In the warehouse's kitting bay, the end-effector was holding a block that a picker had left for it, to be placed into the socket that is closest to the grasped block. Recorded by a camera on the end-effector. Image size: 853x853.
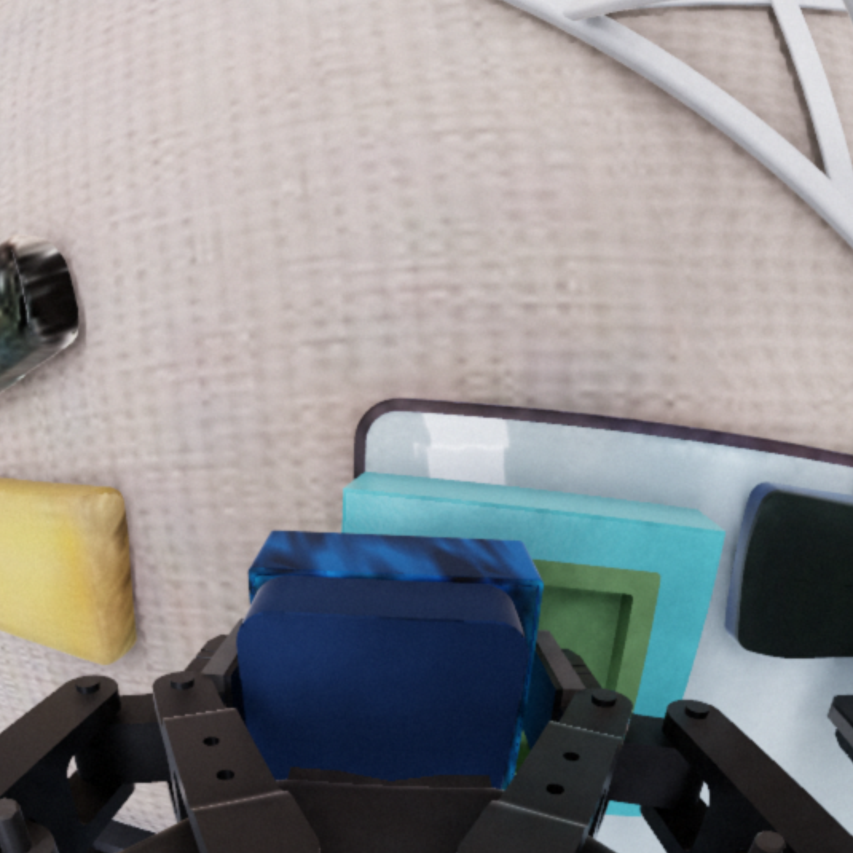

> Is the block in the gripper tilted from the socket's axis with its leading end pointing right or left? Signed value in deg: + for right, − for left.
-10
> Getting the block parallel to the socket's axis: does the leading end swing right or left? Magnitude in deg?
Right, 10 degrees
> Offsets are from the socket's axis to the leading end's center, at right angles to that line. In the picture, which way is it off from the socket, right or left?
left
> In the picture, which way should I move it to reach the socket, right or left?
right
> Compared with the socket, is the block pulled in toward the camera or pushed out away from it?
Pulled in
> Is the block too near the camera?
Yes
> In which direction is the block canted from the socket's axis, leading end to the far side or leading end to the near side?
Near side
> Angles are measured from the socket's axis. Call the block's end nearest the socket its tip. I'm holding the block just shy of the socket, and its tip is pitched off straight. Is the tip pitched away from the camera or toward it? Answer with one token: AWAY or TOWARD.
TOWARD
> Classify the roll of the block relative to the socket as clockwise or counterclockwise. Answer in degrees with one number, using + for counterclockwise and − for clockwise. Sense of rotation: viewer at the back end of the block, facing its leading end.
0
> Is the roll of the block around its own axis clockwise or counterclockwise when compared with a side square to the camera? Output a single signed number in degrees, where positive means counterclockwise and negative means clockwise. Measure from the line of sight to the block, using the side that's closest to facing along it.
-2
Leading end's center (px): [396, 644]
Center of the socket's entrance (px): [507, 685]
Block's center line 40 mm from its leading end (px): [393, 741]
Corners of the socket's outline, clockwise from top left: [402, 568], [641, 595], [592, 780], [387, 755]
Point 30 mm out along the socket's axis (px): [506, 741]
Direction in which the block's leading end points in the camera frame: [0.04, -0.38, 0.93]
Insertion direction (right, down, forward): [0.21, -0.29, 0.93]
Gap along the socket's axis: 18 mm
